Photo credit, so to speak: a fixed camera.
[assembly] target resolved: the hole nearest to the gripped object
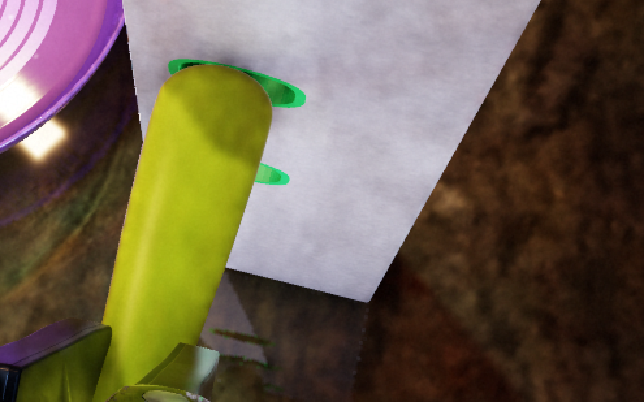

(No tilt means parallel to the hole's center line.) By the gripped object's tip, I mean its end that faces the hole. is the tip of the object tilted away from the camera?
yes
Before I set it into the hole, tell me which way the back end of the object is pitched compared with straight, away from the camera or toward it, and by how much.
Toward the camera by 7°
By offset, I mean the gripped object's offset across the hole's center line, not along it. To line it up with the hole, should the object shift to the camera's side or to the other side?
the other side
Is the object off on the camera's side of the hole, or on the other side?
the camera's side
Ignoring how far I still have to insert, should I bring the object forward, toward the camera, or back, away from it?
I should bring it back.
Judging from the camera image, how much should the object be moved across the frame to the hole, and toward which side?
2.9 mm toward the right
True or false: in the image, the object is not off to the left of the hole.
False
